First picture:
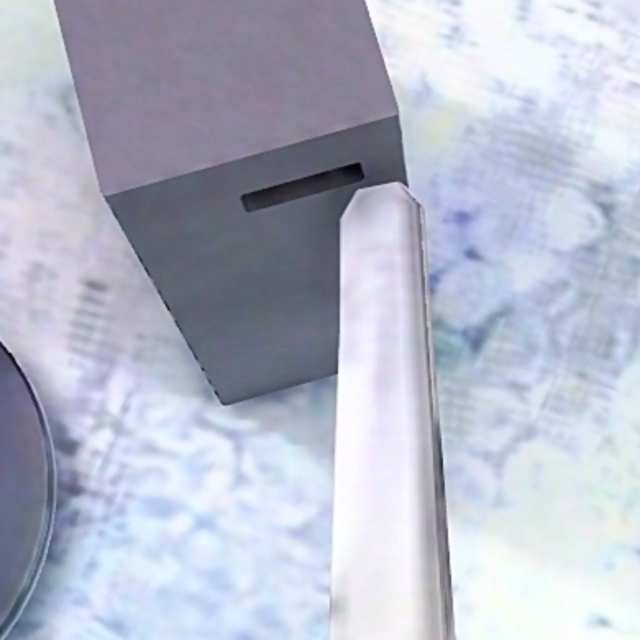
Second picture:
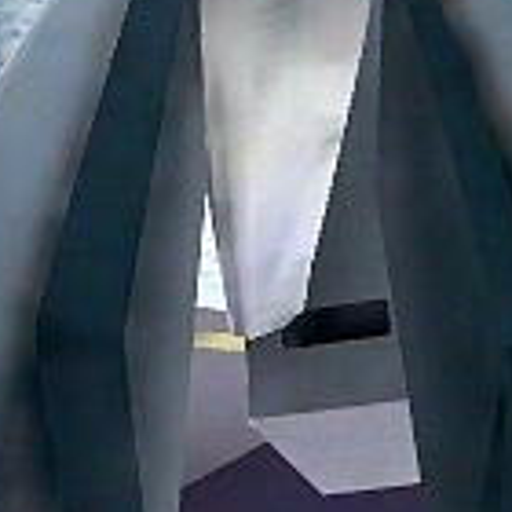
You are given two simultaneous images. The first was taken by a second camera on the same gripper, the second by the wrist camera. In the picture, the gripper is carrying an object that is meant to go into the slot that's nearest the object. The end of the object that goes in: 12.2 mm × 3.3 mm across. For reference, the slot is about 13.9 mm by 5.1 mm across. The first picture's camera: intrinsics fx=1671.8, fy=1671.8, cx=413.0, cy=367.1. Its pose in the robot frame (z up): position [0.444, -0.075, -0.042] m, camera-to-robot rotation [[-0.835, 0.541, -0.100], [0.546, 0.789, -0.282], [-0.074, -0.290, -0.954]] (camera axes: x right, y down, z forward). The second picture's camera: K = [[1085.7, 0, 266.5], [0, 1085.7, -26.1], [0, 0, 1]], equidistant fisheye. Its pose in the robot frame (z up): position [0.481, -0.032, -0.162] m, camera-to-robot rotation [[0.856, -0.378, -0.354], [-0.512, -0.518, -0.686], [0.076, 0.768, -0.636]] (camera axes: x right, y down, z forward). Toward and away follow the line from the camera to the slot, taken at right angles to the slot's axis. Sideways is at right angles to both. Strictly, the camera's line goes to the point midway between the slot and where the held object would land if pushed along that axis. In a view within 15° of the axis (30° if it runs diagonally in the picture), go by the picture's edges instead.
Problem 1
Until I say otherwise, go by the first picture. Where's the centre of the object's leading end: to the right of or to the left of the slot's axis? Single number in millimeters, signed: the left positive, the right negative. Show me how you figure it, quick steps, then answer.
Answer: Leading end at x=381, y=189, slot at x=302, y=187
Gap along the axis ≈ 2.6 mm
Pushed straight in, it lands at x=375, y=168
Its miss has a component of 75.2 px to the right
Scale that way ≈ 9.02 px/mm
Offset = 75.2 / 9.02 = 8.3 mm
Final answer: -8.3

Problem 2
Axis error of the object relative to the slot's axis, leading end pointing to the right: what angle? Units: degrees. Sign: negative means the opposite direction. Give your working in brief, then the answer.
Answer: Leading end at x=381, y=189
30 mm back along its center line: x=386, y=451
If it were straight, that would be at x=457, y=441
The difference has a component of 70.9 px to the left
At about 9.52 px/mm, that's 70.9 / 9.52 = 7.4 mm
Its tail end leans asin(7.4 / 30) = 14° that way, so its leading end points to the right
Final answer: +14

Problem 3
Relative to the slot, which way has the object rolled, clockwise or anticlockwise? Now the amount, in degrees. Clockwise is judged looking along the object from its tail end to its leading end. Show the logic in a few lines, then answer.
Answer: Across its leading end, its midline runs from x=351, y=195 to x=412, y=183
Matched to the slot, that would run from x=348, y=190 to x=415, y=187
So it's rolled about 20° anticlockwise
Final answer: anticlockwise, 20 degrees

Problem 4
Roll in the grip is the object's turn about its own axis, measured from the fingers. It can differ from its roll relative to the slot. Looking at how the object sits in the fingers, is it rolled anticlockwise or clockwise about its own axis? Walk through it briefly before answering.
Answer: Across its leading end, its midline runs from x=351, y=195 to x=412, y=183
Square in the fingers, that would run from x=347, y=190 to x=415, y=188
So it's rolled about 23° anticlockwise
Final answer: anticlockwise

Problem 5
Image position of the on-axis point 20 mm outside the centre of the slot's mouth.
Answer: x=349, y=352

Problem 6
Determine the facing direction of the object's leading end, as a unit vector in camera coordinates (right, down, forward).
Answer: [-0.02, -0.95, 0.32]

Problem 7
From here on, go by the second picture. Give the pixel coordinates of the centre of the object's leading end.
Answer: x=265, y=323

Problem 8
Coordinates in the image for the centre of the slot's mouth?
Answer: x=335, y=324

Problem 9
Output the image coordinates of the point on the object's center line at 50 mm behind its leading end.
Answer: x=274, y=124

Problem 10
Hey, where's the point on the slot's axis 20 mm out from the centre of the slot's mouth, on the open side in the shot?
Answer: x=302, y=264

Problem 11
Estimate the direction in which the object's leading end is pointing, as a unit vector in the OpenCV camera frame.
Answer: [-0.02, 0.62, 0.78]

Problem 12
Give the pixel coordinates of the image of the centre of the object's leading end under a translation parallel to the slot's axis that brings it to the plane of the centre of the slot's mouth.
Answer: x=270, y=330
